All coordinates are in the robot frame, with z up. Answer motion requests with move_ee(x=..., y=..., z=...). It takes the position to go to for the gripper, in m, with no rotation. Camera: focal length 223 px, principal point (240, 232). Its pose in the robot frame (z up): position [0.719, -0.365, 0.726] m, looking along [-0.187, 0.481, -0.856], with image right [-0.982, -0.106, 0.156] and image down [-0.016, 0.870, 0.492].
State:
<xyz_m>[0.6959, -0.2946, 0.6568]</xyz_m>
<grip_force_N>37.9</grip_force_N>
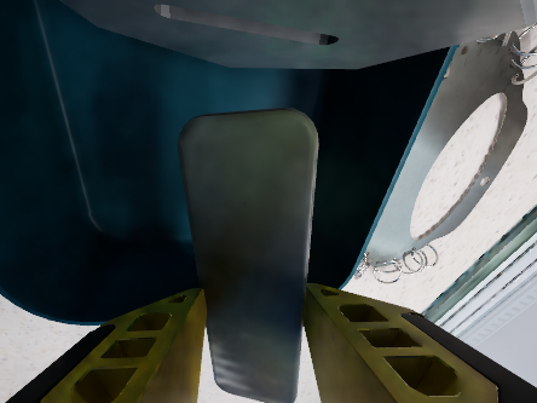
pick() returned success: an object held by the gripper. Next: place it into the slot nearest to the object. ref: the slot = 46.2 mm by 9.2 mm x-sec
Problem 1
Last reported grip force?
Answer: 37.9 N
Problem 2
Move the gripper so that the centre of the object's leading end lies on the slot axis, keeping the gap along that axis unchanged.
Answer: move_ee(x=0.6956, y=-0.2946, z=0.6566)
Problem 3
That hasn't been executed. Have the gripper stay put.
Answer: move_ee(x=0.6959, y=-0.2946, z=0.6568)
